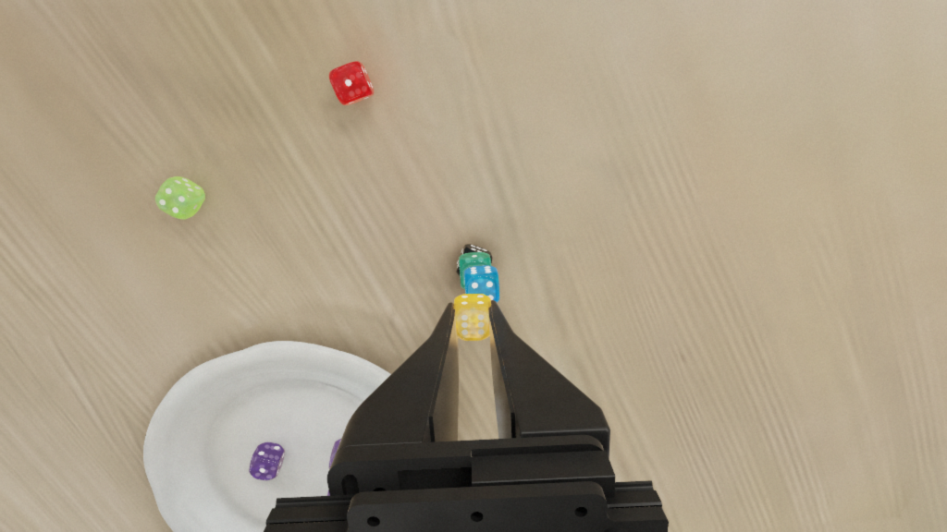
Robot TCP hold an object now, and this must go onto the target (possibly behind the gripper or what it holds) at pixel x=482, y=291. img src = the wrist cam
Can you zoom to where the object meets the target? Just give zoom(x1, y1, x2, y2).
zoom(420, 260, 520, 360)
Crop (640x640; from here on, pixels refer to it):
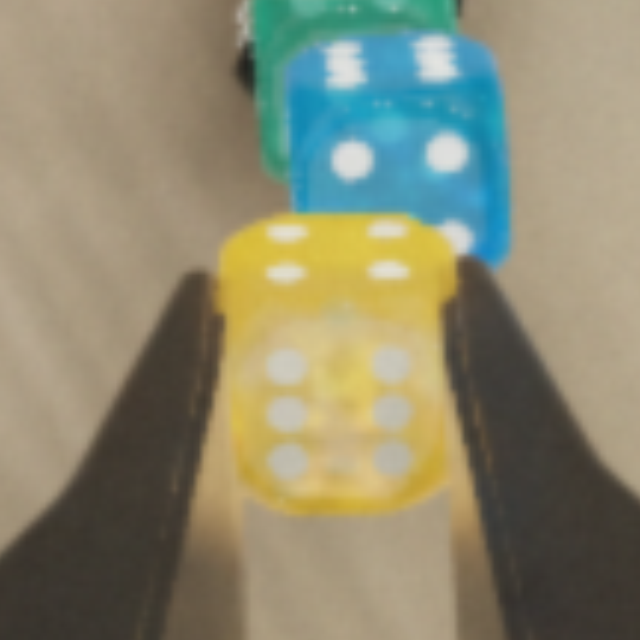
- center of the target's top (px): (401, 200)
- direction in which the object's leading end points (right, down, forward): [0.00, -0.33, 0.94]
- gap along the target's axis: 8.0 mm
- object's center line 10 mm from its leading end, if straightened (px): (345, 378)
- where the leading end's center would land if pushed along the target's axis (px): (334, 262)

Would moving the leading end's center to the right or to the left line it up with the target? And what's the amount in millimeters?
right, 4.7 mm

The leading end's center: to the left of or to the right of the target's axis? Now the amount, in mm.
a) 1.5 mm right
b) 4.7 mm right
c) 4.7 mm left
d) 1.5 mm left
c

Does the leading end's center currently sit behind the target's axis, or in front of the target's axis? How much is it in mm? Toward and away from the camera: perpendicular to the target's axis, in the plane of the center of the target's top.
behind, 3.6 mm

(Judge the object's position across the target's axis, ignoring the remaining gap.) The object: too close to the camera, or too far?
Too far

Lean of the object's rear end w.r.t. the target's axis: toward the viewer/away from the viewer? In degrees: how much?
away, 1°

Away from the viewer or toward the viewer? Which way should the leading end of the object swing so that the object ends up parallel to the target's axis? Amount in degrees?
away, 1°
